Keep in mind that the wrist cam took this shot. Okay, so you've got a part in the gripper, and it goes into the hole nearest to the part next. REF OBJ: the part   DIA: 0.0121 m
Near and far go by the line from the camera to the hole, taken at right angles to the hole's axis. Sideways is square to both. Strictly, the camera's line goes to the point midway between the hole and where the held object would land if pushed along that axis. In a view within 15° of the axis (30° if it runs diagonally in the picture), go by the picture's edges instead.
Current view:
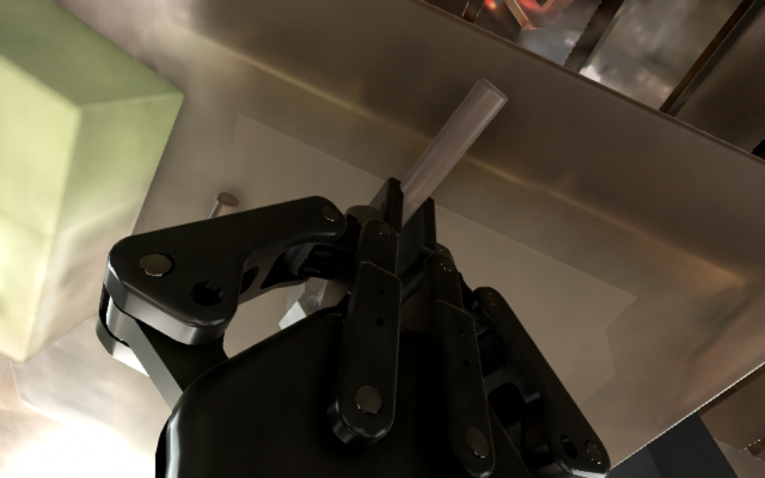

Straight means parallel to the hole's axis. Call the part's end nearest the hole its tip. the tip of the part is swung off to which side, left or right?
right
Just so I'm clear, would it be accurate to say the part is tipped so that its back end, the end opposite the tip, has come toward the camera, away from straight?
Yes
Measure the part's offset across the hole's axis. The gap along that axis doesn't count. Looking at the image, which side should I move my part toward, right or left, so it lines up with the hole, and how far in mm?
Left, 2.5 mm
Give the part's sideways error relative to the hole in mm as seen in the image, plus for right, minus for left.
+2.5 mm
